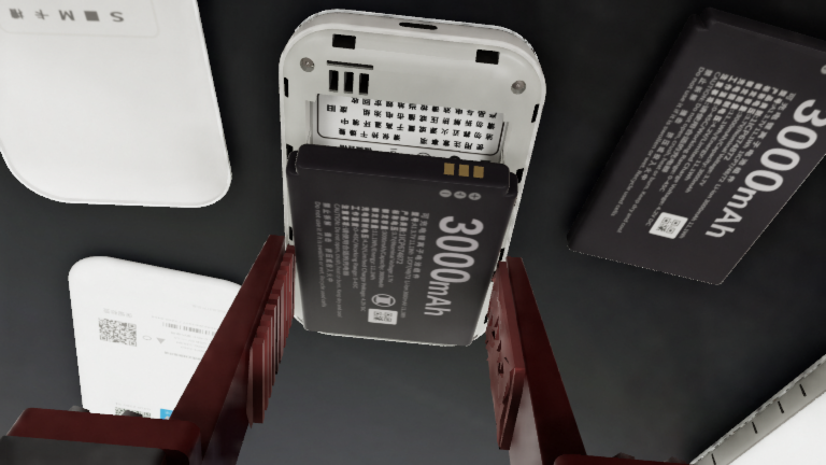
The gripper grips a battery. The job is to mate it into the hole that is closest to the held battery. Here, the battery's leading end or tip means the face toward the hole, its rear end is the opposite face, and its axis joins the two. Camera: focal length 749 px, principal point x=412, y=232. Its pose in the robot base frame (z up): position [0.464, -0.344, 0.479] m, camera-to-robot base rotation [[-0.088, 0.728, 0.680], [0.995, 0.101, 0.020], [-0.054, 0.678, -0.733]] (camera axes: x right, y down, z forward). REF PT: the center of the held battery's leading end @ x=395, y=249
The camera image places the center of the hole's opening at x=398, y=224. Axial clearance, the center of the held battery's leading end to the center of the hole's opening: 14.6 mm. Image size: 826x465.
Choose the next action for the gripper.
Swing the battery's rear end 13° to the near side, pivoting on its leading end. Move the battery 4.8 mm to the far side. Then guide it straight in.
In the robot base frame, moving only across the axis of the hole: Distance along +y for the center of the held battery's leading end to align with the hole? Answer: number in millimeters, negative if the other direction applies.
-0.1
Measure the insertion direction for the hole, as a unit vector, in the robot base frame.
[0.00, 0.00, -1.00]
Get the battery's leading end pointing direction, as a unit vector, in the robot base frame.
[-0.23, 0.00, -0.97]
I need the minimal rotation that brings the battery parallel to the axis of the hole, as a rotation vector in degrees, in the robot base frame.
[0, -13, 0]
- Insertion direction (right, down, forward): [0.05, -0.68, 0.73]
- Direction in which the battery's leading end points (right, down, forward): [0.07, -0.83, 0.56]
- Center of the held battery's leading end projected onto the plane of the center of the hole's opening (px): x=399, y=210
